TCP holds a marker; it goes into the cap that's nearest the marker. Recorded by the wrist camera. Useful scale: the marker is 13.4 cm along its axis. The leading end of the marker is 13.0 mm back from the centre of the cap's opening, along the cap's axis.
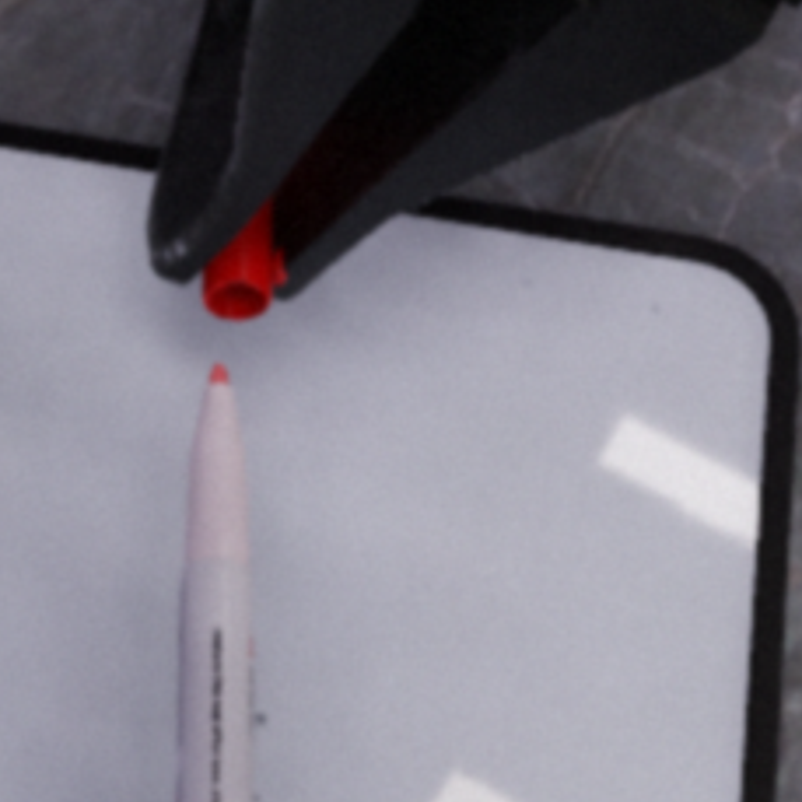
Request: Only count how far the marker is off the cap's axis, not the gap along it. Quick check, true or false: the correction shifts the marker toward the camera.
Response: False

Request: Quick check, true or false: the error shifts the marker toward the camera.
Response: True

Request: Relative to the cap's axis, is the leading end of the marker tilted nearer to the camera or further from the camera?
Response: Further

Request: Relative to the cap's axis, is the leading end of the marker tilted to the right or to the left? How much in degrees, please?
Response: 0 deg

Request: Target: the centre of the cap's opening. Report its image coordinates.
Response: (237, 301)

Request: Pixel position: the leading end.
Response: (219, 365)

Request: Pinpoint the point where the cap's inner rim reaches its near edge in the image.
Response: (237, 283)

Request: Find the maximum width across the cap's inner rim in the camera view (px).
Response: 58 px

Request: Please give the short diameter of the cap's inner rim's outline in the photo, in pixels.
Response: 34 px

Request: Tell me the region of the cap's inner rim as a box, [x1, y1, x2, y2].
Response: [208, 284, 266, 318]

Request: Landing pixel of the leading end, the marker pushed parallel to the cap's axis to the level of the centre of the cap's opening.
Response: (219, 287)
